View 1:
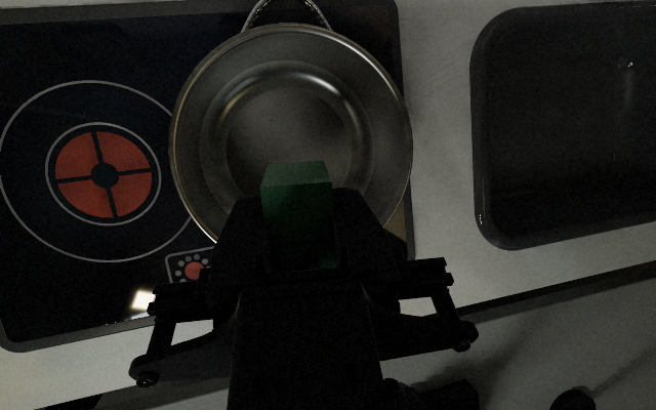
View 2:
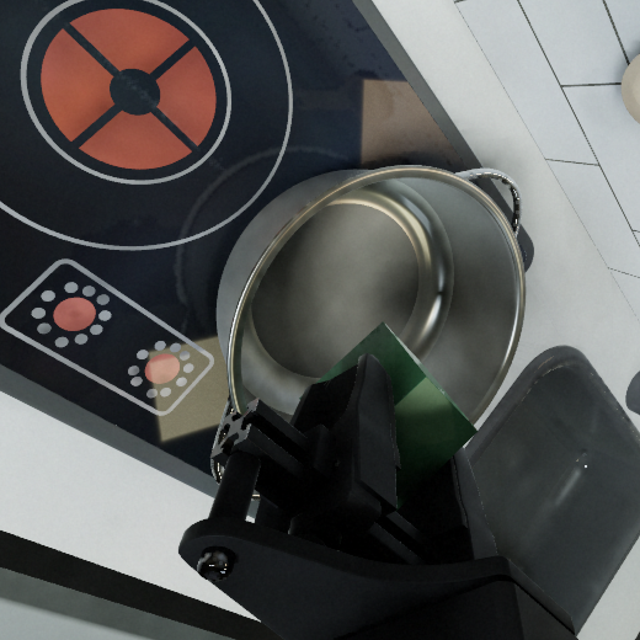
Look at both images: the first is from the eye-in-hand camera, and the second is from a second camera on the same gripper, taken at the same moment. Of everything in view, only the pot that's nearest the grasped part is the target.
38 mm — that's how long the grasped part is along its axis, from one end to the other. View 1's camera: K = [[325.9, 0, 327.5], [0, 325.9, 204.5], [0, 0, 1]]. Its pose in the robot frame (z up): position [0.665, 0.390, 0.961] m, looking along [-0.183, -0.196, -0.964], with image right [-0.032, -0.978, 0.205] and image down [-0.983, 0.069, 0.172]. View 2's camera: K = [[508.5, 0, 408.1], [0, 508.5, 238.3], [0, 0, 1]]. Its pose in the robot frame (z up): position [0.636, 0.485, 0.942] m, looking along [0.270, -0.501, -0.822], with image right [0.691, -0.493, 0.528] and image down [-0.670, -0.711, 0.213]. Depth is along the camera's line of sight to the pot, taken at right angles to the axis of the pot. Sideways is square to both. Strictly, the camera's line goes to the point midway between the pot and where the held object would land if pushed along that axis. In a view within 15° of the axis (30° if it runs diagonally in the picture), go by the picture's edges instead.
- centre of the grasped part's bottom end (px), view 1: (299, 198)
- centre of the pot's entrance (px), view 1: (300, 155)
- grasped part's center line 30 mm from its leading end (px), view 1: (299, 222)
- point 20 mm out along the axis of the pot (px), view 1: (305, 156)
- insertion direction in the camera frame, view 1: [-0.20, -0.17, 0.96]
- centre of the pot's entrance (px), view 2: (402, 335)
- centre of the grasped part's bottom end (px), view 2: (365, 382)
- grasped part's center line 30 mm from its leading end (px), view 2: (394, 434)
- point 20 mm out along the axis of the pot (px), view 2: (434, 358)
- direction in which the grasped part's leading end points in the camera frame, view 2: [-0.35, -0.23, 0.91]
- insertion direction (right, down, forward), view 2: [-0.53, -0.21, 0.82]
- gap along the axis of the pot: 6.2 mm
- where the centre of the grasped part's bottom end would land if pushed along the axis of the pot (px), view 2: (357, 374)
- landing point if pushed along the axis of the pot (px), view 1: (297, 196)
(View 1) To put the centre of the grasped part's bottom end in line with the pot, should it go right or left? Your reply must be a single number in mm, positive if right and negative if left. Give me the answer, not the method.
1.5
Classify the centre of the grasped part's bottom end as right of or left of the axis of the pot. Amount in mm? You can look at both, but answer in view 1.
left, 1.5 mm
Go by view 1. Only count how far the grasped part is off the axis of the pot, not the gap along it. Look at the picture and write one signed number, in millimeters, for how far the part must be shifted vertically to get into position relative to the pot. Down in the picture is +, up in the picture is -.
-20.9 mm
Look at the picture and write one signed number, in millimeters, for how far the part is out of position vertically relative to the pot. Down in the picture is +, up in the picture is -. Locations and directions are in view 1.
+20.9 mm
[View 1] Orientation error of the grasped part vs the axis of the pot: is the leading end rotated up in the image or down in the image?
up
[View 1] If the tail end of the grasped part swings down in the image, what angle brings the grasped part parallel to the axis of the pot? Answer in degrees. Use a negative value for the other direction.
-9
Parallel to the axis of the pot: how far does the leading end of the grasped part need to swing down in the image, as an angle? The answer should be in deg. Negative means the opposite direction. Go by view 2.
8
